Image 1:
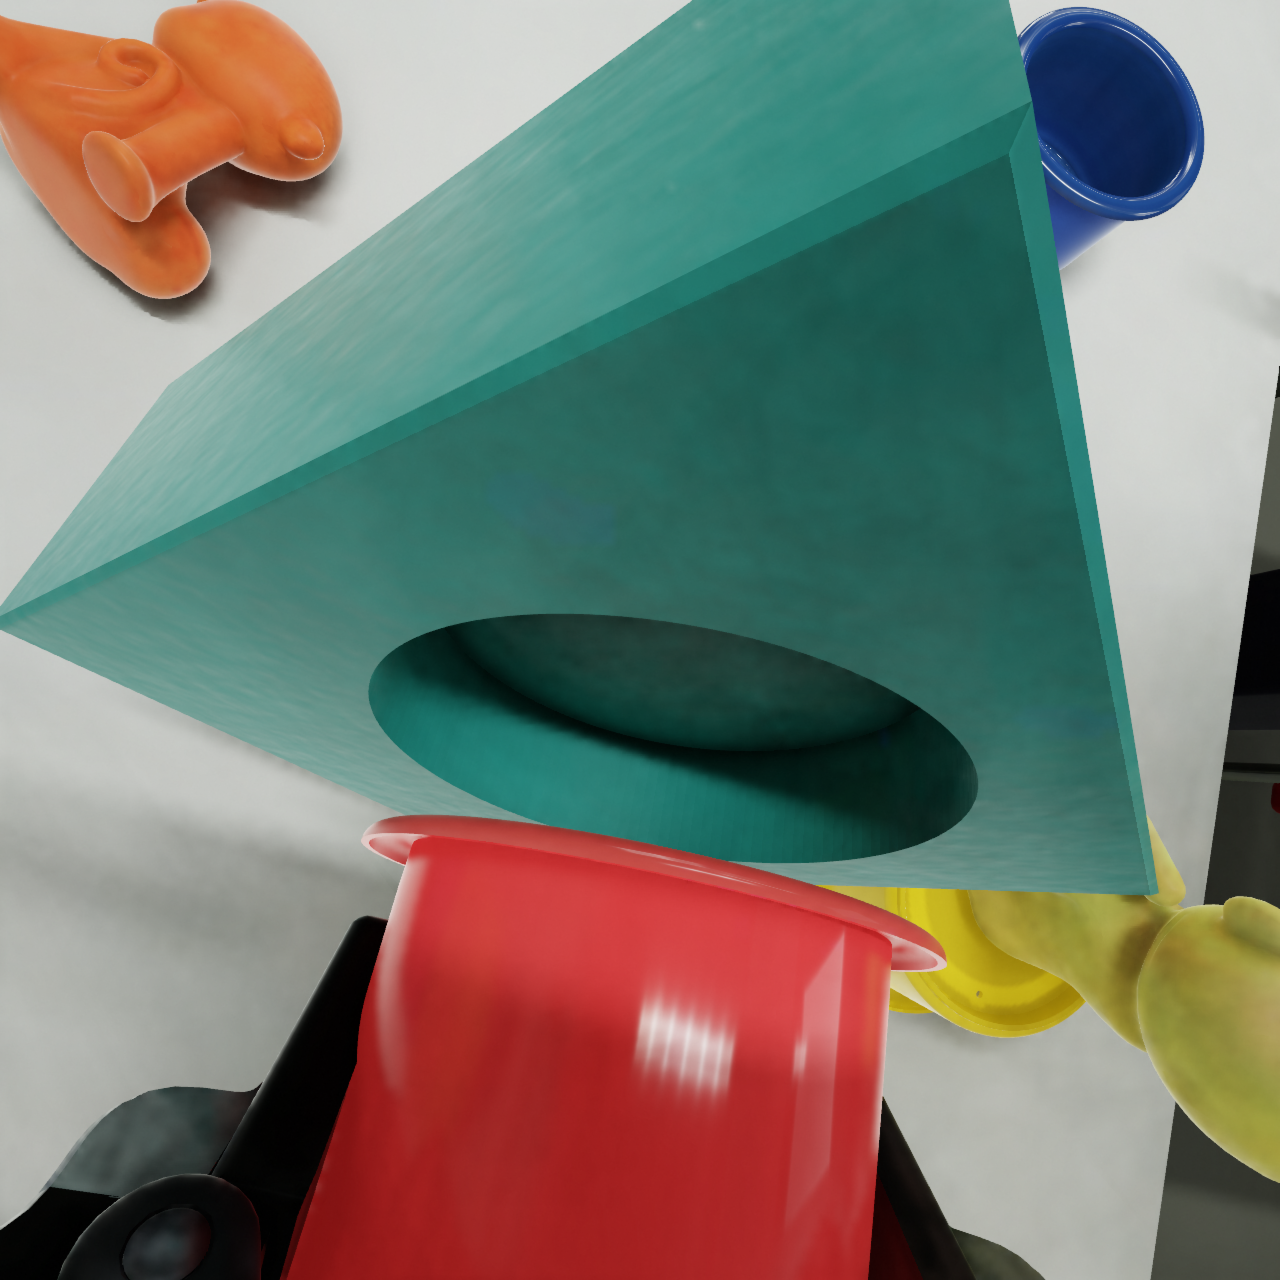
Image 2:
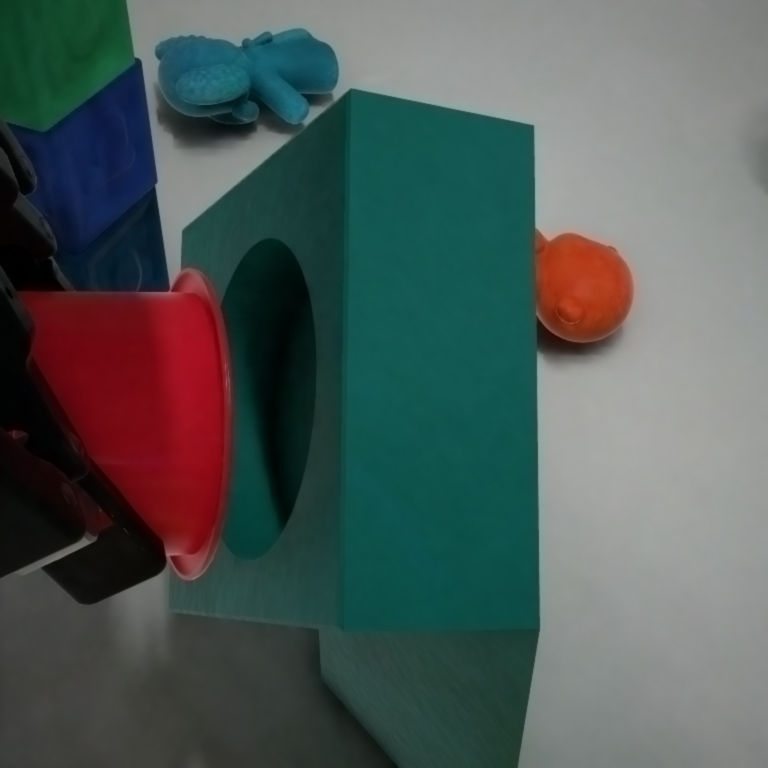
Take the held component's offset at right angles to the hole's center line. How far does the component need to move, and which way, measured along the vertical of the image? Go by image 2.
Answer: 6.6 mm toward the top
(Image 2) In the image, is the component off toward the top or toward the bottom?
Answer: Bottom
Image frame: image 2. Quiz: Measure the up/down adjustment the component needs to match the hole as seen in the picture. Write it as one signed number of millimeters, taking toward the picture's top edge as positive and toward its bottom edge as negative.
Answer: +6.6 mm
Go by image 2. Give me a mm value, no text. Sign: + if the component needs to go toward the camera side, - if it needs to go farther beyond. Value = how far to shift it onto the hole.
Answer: 2.3
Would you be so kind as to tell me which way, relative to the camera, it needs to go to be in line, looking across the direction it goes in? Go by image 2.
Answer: Toward the camera
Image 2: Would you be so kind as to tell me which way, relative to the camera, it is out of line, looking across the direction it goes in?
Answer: Away from the camera
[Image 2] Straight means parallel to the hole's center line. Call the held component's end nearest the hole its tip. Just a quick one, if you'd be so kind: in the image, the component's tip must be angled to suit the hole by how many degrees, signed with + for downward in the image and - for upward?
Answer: +3.7°
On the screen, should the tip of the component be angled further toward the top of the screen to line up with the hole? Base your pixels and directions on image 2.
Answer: No
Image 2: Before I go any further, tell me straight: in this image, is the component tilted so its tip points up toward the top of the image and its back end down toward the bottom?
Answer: Yes
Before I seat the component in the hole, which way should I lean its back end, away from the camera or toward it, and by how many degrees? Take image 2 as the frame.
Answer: Toward the camera, by 3.6 degrees.
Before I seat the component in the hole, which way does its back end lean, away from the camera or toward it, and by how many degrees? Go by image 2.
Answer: Away from the camera, by 3.6 degrees.
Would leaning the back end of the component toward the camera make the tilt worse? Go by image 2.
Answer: No
